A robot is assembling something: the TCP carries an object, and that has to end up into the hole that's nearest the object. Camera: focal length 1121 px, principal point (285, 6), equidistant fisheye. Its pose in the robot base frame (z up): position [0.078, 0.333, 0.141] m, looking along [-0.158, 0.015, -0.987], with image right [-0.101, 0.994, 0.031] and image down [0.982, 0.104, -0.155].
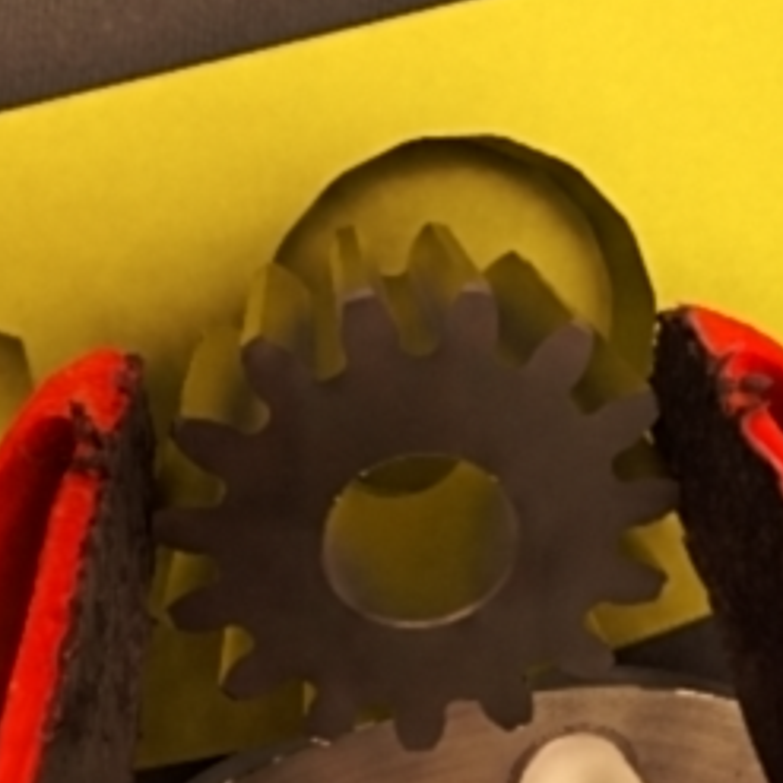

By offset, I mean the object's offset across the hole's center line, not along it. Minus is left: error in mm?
-7.9 mm

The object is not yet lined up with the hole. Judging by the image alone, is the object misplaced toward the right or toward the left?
Toward the left

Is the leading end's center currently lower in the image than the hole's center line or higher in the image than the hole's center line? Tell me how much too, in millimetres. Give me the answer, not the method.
Lower, 8.1 mm

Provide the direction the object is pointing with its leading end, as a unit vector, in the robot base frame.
[-0.15, 0.03, -0.99]

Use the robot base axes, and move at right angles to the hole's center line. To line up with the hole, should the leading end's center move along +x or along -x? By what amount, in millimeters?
-x, 8.8 mm

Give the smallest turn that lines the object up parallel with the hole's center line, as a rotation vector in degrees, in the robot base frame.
[-2, -9, 0]

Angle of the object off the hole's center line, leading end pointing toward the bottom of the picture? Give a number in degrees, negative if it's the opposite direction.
-8

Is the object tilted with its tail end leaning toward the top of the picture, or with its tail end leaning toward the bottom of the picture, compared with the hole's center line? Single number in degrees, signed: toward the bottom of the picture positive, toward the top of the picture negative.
8

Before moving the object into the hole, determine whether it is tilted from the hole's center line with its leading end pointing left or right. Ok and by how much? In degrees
Right, 2°

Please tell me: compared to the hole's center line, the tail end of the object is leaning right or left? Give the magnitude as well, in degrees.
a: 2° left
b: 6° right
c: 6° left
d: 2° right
a

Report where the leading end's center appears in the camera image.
(394, 428)

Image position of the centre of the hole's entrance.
(463, 338)

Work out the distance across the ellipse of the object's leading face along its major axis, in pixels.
424 px

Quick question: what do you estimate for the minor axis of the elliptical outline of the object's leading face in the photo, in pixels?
387 px

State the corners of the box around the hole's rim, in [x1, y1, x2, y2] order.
[255, 134, 655, 532]

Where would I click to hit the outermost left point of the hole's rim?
(254, 341)

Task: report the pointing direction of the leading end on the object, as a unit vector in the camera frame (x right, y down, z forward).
[0.01, 0.01, 1.00]

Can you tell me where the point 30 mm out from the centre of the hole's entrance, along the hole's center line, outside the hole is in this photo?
(534, 388)

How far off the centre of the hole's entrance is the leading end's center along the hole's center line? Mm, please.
Hard to tell when looking along the axis: roughly 0 to 10 mm. A look from the side would help.

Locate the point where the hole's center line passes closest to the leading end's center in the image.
(474, 346)

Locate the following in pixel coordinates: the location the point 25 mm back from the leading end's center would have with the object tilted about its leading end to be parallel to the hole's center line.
(435, 496)

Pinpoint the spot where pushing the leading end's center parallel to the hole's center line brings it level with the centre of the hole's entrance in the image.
(387, 415)
